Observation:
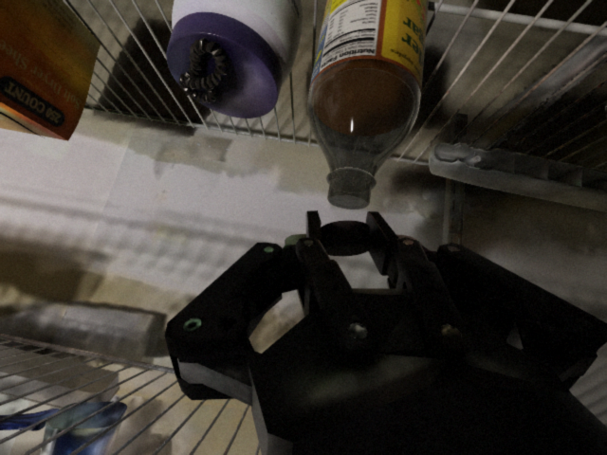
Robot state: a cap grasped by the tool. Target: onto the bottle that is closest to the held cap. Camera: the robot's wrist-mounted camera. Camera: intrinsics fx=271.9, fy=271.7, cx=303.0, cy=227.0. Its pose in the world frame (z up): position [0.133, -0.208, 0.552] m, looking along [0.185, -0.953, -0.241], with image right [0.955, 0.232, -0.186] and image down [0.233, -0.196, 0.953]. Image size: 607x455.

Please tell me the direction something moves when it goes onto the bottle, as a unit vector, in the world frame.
[0.00, 0.00, -1.00]

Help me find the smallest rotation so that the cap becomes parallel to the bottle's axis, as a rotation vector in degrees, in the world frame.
[9, -9, 0]

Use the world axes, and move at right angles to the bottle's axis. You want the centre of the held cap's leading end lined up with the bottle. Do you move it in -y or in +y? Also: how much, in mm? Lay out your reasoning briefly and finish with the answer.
Move right ≈ -0.4 mm, along [0.94, 0.34, 0.00]
Move away from the camera ≈ -7.4 mm, along [0.34, -0.94, 0.00]
y: -0.4 × 0.34 + -7.4 × -0.94 = 6.8 mm
Final answer: +y, 6.8 mm

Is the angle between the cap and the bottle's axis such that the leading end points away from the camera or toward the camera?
Away

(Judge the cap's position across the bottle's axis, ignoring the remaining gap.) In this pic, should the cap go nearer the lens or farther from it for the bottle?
Nearer

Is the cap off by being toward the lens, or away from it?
Away from the lens, 7.4 mm.

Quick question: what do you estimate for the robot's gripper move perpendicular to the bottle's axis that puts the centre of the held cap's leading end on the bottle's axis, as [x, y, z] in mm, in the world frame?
[-2.9, 6.8, 0.0]

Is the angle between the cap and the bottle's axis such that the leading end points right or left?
Left

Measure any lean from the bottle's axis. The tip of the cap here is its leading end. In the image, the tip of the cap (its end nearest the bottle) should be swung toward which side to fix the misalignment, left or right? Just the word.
right

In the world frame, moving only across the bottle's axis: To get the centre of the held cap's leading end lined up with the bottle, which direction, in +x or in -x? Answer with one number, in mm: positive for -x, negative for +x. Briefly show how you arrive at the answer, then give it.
Move right ≈ -0.4 mm, along [0.94, 0.34, 0.00]
Move away from the camera ≈ -7.4 mm, along [0.34, -0.94, 0.00]
x: -0.4 × 0.94 + -7.4 × 0.34 = -2.9 mm
Final answer: 2.9
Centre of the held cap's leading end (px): (344, 229)
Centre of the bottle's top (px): (347, 202)
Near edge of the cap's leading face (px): (345, 220)
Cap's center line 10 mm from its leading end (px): (345, 245)
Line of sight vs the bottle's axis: 69 degrees
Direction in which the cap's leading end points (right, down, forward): [-0.01, -0.93, 0.36]
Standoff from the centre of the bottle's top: 14.4 mm
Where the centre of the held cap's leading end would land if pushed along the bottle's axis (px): (347, 207)
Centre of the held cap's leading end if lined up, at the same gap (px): (343, 226)
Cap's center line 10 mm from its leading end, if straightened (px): (341, 246)
